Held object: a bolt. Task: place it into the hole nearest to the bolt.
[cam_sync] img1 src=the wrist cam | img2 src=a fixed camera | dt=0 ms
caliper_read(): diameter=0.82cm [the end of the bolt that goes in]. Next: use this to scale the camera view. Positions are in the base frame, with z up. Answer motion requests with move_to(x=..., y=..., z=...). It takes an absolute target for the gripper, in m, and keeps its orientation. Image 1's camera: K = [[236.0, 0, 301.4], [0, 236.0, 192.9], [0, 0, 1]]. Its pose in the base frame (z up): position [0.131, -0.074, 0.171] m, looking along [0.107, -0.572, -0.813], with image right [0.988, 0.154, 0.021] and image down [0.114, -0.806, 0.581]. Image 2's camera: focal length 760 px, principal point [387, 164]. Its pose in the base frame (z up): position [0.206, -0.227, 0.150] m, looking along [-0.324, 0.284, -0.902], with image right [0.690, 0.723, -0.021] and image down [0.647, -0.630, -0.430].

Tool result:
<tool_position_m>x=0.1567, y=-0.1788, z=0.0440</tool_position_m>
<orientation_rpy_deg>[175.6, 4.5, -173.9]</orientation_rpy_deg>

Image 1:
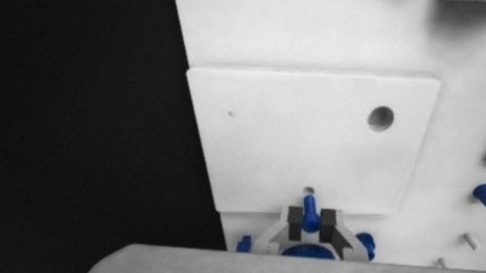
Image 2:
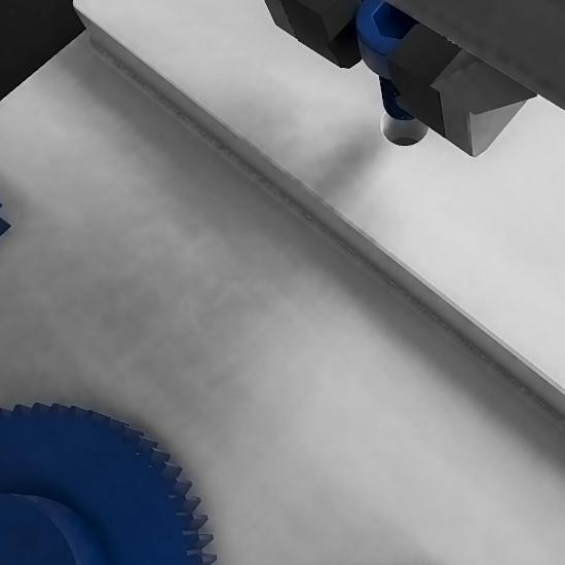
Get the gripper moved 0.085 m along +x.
move_to(x=0.2417, y=-0.1788, z=0.0440)
